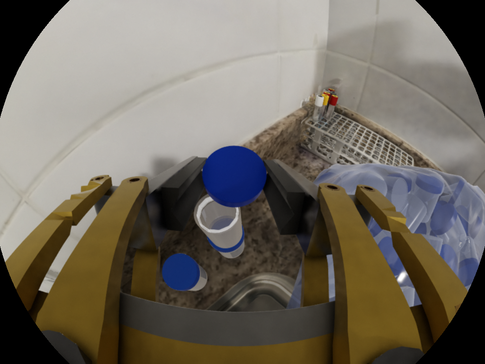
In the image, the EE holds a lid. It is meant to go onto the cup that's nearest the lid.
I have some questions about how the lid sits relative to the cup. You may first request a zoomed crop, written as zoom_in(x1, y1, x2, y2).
zoom_in(180, 120, 330, 270)
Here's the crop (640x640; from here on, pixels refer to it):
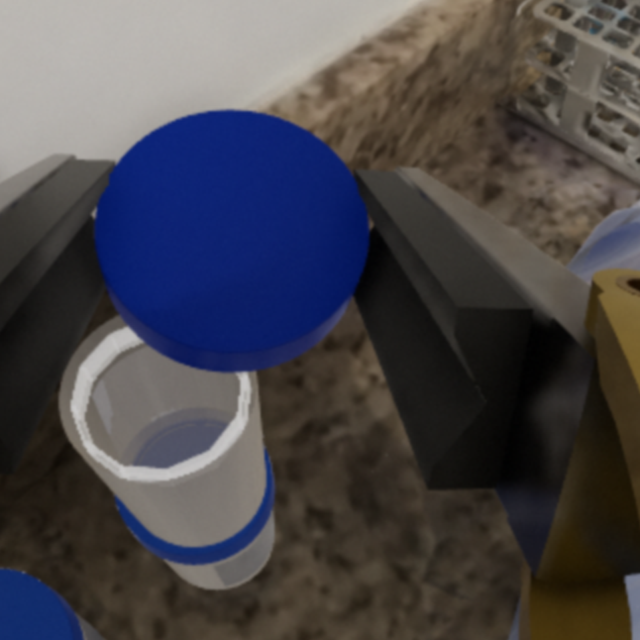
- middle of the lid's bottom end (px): (230, 247)
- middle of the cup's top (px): (158, 391)
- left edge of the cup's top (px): (72, 415)
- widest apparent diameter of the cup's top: 179 px
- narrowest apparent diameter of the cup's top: 153 px
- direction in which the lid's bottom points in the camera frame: [-0.07, 0.43, 0.90]
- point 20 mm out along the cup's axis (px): (137, 342)

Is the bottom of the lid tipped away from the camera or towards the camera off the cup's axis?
away

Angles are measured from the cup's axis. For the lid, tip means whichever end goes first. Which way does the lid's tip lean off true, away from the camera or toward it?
Away

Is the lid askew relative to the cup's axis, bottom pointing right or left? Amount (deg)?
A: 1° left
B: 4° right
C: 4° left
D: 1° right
C

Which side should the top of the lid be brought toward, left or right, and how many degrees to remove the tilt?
Left, 4°
